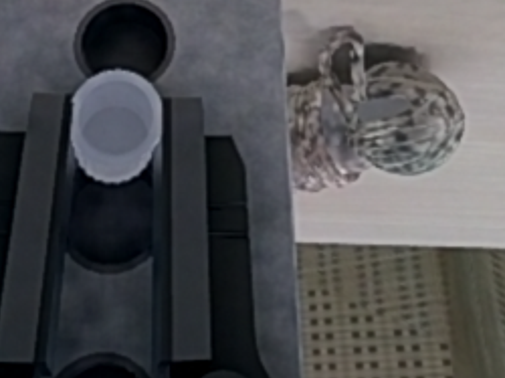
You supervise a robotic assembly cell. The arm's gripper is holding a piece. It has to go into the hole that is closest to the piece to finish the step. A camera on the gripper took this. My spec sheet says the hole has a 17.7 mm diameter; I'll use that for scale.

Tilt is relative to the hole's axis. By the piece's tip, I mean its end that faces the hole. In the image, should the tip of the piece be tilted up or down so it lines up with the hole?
down

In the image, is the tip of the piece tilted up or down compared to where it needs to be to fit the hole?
up

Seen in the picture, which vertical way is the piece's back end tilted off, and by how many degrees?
Down, 2°

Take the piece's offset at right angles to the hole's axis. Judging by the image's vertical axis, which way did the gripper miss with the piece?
Up

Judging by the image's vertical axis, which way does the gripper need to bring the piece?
Down

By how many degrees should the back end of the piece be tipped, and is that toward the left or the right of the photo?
3°, toward the left.

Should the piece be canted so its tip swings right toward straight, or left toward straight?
Right
